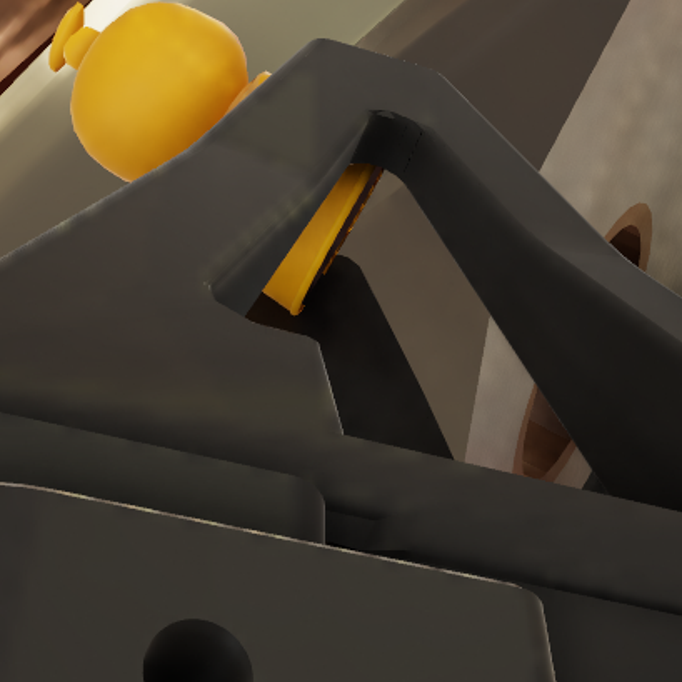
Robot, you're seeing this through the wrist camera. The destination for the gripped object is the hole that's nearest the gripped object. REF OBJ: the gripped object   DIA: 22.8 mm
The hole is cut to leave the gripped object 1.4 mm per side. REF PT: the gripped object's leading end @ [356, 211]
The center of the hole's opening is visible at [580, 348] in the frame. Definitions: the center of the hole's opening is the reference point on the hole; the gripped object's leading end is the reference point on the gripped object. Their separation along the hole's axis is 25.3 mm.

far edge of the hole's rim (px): [557, 335]
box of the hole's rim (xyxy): [522, 225, 640, 481]
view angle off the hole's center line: 78°
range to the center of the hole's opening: 13.6 cm
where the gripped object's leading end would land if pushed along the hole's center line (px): [585, 326]
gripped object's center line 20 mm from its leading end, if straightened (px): [178, 121]
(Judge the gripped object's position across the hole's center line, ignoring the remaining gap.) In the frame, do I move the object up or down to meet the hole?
down
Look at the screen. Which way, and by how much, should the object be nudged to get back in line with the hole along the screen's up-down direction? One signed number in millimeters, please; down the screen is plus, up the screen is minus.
+2.1 mm
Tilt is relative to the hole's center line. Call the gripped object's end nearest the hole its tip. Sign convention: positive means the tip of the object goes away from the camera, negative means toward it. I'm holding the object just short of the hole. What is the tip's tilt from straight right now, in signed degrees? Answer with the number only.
-4
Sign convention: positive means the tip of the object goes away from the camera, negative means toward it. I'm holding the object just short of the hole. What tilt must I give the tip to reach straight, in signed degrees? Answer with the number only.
4
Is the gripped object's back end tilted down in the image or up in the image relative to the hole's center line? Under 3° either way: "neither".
up
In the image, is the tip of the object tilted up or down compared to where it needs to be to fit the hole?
down
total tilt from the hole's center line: 6°
